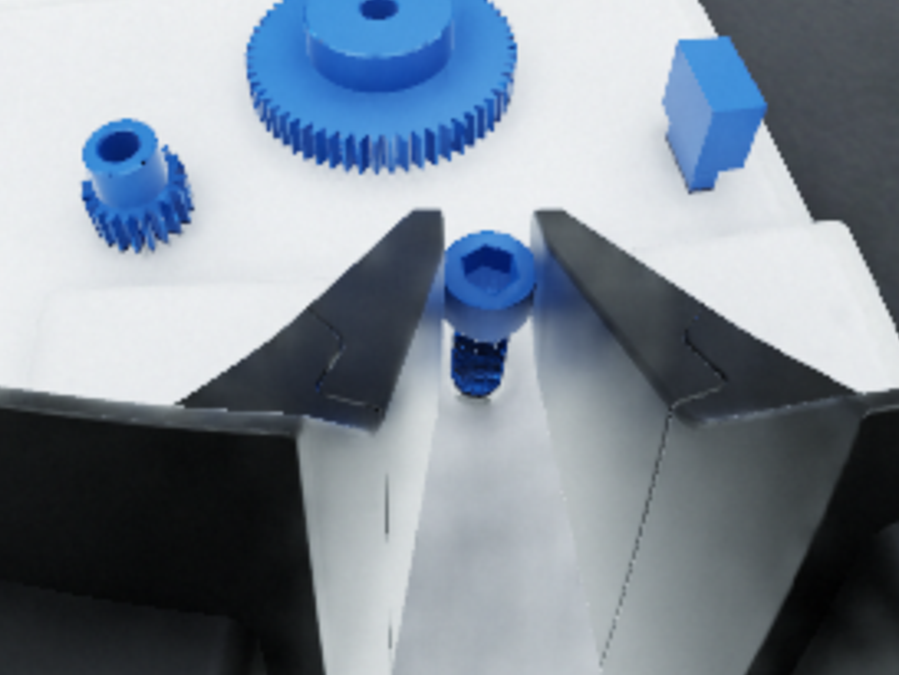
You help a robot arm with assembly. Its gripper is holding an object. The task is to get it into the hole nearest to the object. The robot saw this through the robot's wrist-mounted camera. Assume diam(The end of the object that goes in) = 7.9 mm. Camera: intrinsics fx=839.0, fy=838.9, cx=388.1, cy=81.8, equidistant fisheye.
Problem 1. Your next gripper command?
Move the object 2.1 mm farther from the camera. Then guide it straight in.
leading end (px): x=476, y=374
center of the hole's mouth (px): x=475, y=379
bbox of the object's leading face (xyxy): [449, 352, 502, 397]
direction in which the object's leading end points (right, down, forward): [0.02, 0.75, 0.66]
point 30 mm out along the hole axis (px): x=487, y=273
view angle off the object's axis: 29°
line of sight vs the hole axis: 27°
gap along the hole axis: 5.7 mm
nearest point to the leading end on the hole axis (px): x=477, y=362
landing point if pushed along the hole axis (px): x=474, y=391
